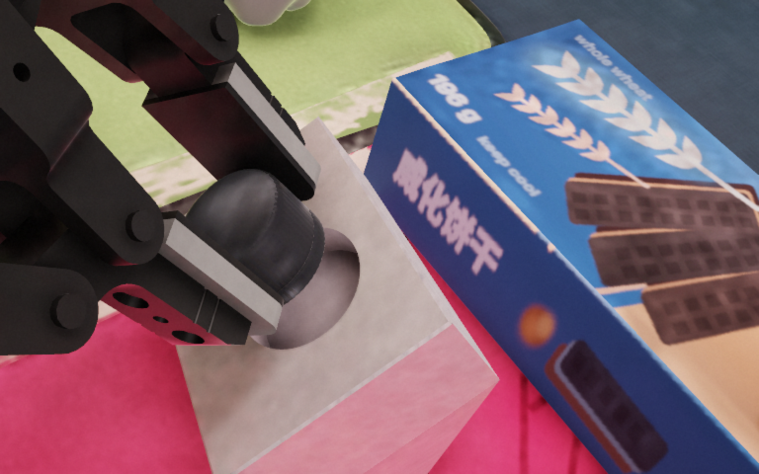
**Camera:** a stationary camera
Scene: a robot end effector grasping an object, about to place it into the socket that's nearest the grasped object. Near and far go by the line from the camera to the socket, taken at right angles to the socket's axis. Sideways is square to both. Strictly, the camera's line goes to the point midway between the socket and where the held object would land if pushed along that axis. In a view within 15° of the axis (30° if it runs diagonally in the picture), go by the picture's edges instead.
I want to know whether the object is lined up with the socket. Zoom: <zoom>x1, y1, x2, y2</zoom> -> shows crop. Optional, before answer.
<zoom>130, 110, 400, 380</zoom>
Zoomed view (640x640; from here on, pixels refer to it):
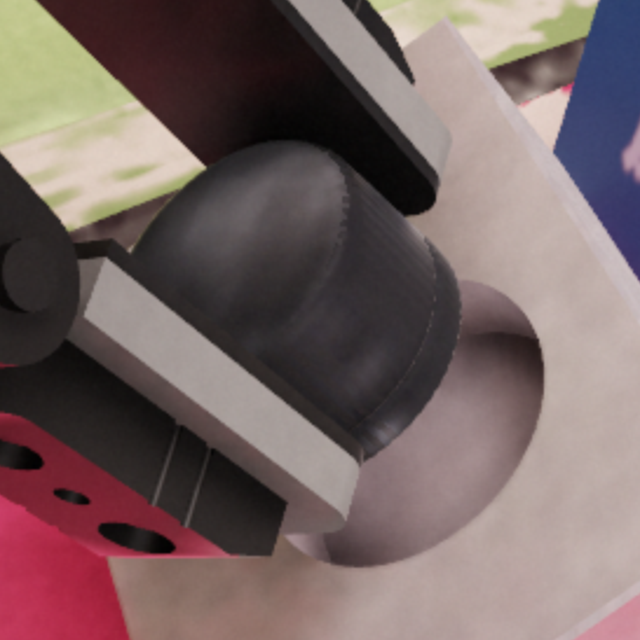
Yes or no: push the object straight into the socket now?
No. Tilt the object's tail end 3 deg toward the camera, pivoting on its leading end. Shift the object 3.2 mm toward the camera. Then guide it straight in.
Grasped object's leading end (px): (341, 358)
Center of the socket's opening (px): (398, 417)
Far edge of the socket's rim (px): (316, 342)
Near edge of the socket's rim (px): (491, 502)
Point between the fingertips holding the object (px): (282, 301)
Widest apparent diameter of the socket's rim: 327 px
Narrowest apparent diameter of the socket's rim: 235 px
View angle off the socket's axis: 44 deg
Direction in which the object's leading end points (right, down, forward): [0.48, 0.51, 0.71]
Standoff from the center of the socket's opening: 8.1 mm
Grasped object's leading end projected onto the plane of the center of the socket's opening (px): (384, 398)
